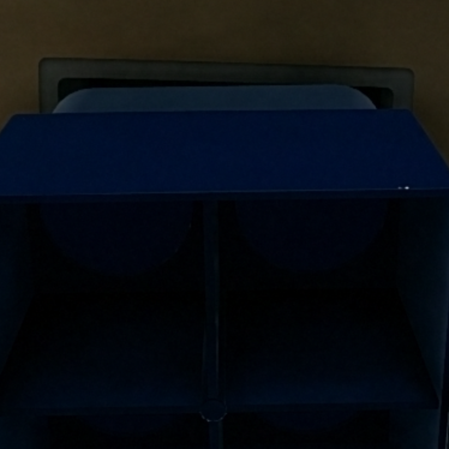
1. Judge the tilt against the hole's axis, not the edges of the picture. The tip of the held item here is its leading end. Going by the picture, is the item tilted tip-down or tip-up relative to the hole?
tip-up
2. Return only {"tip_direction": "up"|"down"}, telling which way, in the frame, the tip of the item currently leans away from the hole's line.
{"tip_direction": "up"}
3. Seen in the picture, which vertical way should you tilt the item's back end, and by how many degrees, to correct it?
Up, 10°
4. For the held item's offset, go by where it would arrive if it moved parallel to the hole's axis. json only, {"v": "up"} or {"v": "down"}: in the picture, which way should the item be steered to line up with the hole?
{"v": "down"}
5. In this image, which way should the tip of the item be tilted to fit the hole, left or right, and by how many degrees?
Right, 4 degrees
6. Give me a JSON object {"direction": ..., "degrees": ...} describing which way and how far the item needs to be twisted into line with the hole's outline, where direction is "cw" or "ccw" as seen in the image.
{"direction": "cw", "degrees": 2}
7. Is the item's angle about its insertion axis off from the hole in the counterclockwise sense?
Yes.
